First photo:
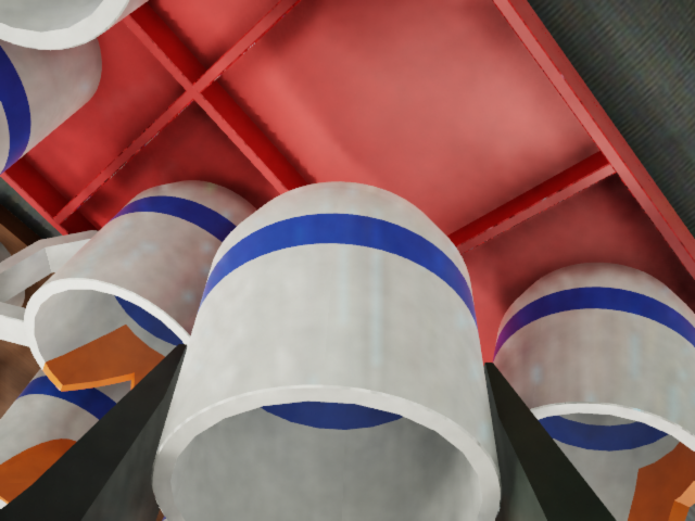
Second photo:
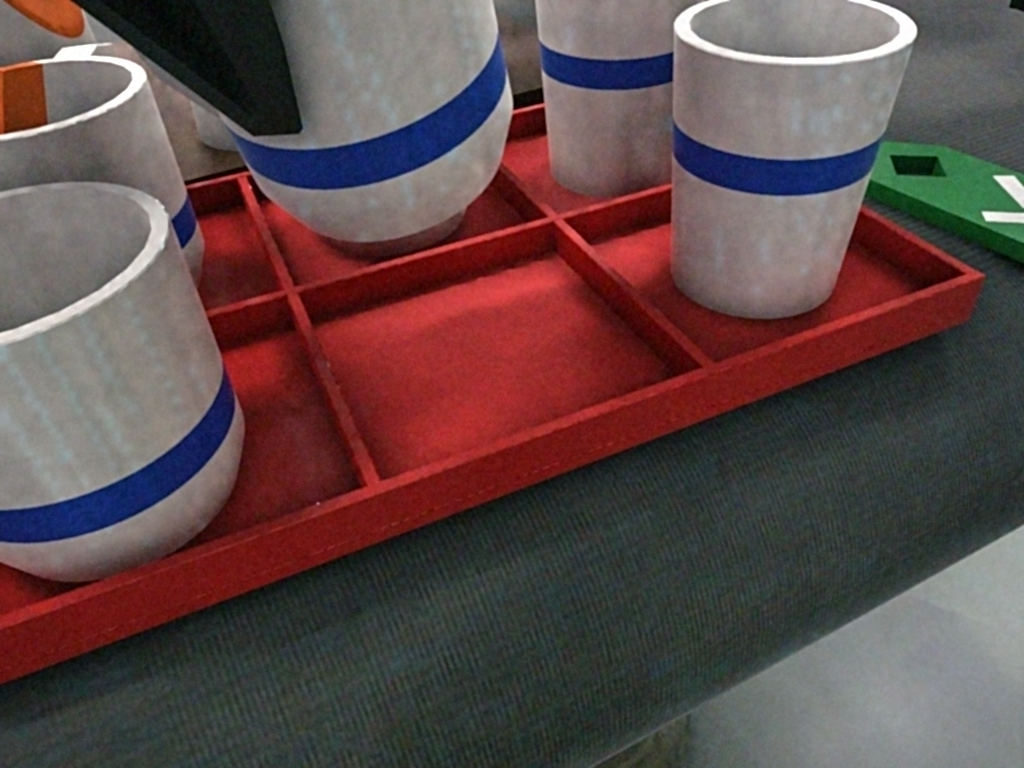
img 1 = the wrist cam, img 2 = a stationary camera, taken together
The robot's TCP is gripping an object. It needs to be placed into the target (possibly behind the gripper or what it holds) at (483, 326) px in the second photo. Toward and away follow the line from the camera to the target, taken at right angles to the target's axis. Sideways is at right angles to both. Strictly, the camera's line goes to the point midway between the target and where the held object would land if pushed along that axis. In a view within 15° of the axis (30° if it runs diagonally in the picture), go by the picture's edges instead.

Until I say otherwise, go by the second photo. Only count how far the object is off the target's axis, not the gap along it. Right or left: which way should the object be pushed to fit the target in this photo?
It should be pushed to the right.

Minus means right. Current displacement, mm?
15.5 mm

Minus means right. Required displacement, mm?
-15.5 mm

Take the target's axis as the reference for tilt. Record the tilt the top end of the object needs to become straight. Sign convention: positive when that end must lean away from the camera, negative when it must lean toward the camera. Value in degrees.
11.6°

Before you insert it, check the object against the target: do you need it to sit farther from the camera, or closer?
Closer

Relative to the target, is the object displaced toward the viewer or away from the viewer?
Away from the viewer

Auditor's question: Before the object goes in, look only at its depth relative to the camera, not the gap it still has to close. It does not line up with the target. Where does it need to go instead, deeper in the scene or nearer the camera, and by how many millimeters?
Nearer the camera, 9.5 mm

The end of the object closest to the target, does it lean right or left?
It leans right.
